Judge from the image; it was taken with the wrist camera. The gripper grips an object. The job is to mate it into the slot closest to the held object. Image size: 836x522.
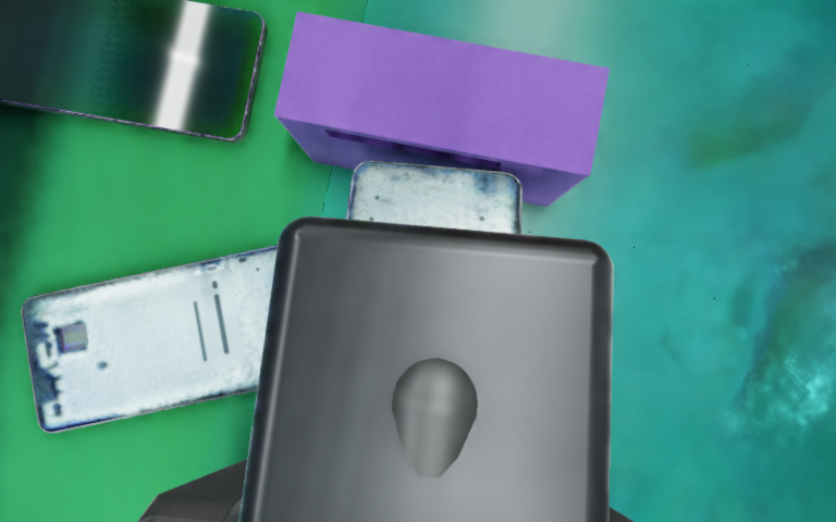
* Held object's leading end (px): (438, 169)
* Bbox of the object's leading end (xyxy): [363, 159, 513, 179]
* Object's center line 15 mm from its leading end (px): (435, 198)
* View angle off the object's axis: 60°
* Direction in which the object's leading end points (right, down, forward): [0.09, -0.94, 0.33]
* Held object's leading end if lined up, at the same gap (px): (410, 160)
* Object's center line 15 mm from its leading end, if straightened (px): (432, 201)
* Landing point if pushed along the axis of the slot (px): (440, 158)
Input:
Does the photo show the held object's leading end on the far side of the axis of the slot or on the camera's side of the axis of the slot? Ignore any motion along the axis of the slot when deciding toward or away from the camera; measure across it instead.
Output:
Far side
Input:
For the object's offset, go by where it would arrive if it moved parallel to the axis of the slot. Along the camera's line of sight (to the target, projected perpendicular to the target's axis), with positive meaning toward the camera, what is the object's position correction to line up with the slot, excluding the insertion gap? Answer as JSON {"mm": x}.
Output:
{"mm": 5.8}
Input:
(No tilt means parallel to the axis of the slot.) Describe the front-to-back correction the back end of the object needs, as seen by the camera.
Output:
Leaning away from the camera
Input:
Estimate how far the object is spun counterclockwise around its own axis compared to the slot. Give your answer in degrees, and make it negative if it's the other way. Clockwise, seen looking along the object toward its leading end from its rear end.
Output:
0
